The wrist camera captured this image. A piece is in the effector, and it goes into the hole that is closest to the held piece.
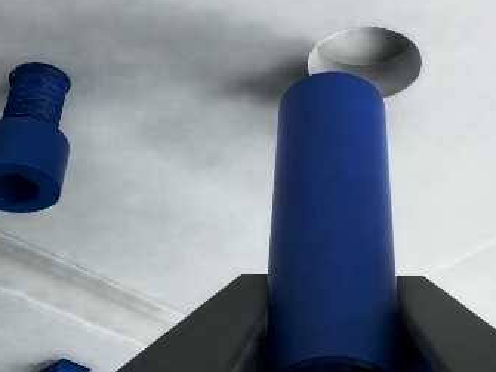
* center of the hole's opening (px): [364, 65]
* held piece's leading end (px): [332, 111]
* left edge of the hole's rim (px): [308, 67]
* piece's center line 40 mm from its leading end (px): [331, 336]
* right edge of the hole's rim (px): [421, 64]
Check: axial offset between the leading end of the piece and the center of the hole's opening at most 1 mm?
no
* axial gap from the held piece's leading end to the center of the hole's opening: 6 mm
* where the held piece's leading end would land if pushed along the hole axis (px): [331, 77]
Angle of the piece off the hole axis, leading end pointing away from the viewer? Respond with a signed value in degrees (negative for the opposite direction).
+11
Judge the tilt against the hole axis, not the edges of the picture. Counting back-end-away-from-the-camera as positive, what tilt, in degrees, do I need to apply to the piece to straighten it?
11 degrees
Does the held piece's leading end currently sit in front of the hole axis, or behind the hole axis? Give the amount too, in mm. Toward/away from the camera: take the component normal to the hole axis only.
behind, 3 mm
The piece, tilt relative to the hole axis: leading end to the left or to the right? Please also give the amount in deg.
0°
